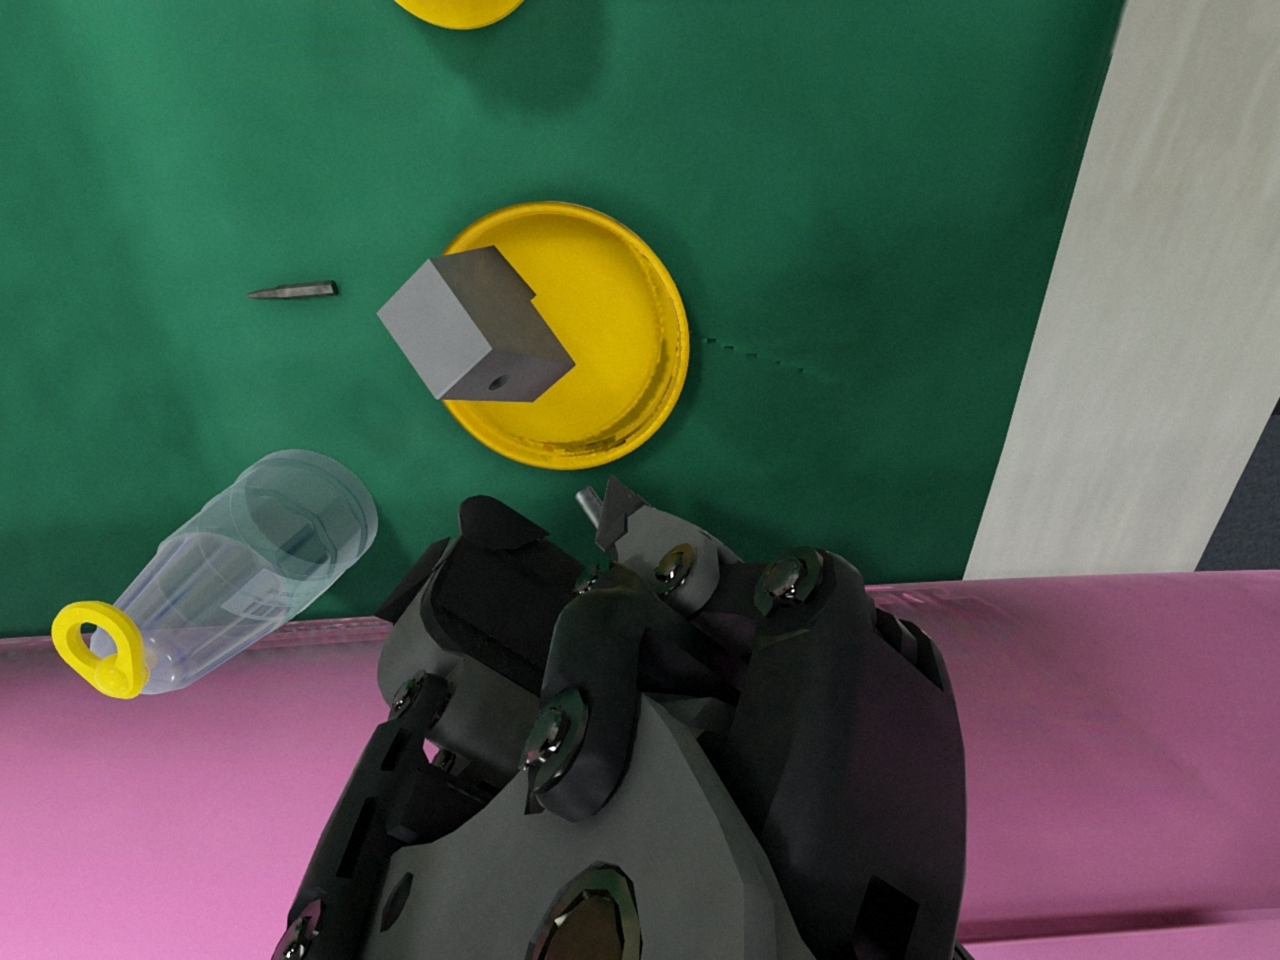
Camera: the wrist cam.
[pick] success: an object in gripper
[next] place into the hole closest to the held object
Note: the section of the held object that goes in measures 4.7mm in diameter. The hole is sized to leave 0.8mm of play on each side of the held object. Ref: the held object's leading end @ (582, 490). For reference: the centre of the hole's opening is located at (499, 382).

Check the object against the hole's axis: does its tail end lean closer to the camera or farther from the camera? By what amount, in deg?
0.5° farther

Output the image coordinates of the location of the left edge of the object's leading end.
(573, 496)

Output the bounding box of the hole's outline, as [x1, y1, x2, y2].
[488, 374, 511, 390]

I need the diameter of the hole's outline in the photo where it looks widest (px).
26

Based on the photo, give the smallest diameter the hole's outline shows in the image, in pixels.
9

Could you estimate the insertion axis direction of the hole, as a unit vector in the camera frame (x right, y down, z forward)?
[-0.58, -0.81, 0.07]

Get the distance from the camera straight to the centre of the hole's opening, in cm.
14.3 cm

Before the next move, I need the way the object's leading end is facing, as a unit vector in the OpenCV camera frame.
[-0.58, -0.81, 0.06]

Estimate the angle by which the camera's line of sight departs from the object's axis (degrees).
84.1

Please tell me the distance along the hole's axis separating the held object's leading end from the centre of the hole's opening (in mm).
33

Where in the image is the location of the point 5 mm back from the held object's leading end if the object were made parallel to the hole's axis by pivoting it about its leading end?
(594, 507)

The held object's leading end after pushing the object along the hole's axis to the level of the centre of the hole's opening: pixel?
(504, 381)
